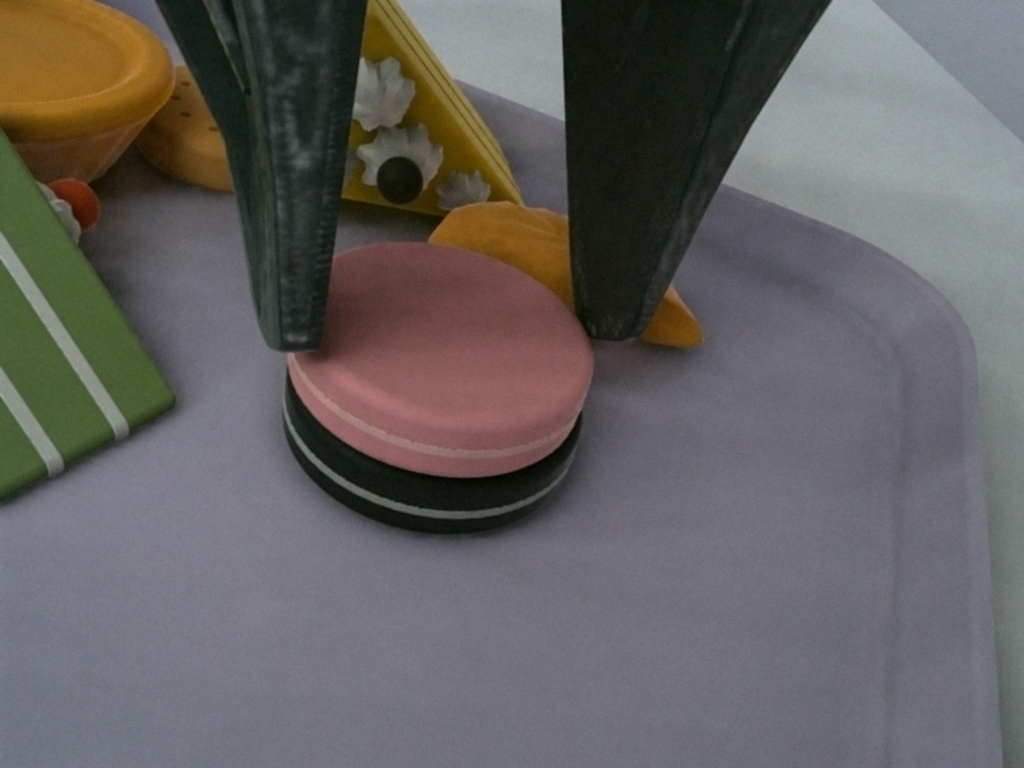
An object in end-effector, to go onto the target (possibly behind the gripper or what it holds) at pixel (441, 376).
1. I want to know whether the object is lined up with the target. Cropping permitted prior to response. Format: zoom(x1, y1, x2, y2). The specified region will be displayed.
zoom(120, 130, 680, 690)
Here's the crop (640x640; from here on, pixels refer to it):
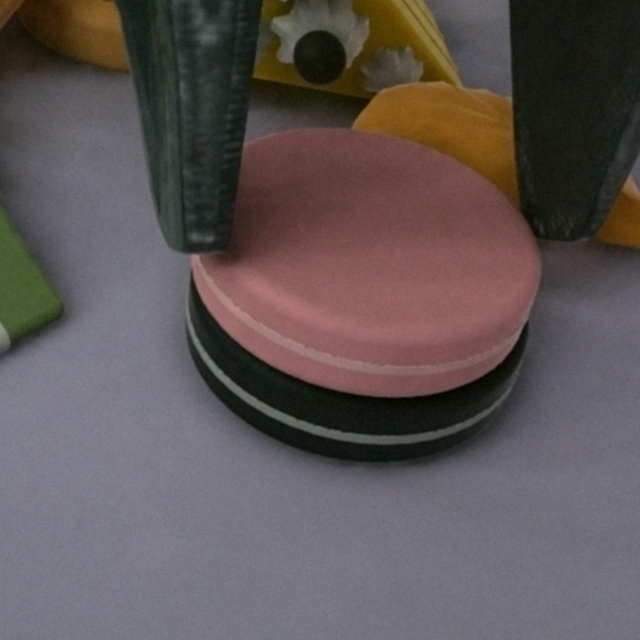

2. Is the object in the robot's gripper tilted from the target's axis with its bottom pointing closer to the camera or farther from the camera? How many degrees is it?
Closer, 1 deg

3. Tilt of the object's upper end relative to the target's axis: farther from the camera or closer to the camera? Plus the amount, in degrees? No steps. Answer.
Farther, 1 deg

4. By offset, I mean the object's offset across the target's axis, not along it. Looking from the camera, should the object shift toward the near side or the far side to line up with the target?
Far side

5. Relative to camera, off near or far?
Near

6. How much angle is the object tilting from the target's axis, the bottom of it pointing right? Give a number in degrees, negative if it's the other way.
-1
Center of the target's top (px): (367, 281)
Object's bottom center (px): (360, 282)
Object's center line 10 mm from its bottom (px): (376, 222)
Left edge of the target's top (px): (198, 240)
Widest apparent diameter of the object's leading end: 334 px
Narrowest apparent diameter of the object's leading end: 206 px
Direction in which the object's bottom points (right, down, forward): [-0.25, 0.76, 0.60]
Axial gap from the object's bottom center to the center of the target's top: 1.9 mm
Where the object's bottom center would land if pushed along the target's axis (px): (358, 293)
